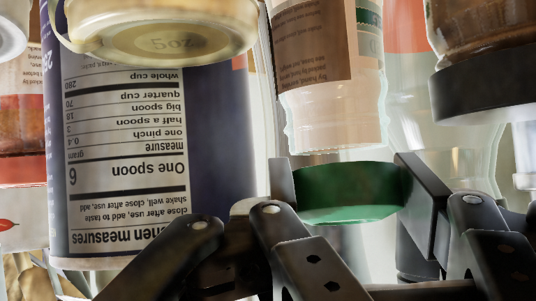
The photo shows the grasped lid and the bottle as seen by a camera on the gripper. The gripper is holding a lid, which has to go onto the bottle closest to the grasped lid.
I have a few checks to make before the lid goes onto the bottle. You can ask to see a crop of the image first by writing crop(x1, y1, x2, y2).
crop(250, 100, 420, 270)
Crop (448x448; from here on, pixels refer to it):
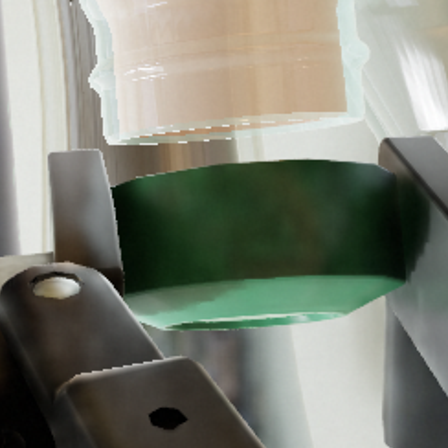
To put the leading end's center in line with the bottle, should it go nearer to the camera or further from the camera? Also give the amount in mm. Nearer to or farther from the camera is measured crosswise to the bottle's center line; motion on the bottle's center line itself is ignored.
Hard to tell from this view: somewhere between 15.0 mm nearer and 4.0 mm further. I'd look again from closer, or from another side.
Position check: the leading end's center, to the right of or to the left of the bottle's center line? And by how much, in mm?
0.1 mm right
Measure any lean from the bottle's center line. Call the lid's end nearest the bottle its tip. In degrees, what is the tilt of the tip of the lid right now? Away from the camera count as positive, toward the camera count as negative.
+10°
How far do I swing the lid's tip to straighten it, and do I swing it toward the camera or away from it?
10°, toward the camera
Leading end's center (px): (239, 191)
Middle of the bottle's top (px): (232, 132)
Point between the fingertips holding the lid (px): (235, 207)
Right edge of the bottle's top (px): (365, 120)
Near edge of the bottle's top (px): (232, 125)
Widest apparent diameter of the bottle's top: 261 px
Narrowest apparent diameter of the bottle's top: 14 px
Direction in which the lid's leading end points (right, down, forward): [-0.06, -0.97, 0.23]
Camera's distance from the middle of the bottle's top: 16.4 cm
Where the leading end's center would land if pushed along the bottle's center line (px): (233, 132)
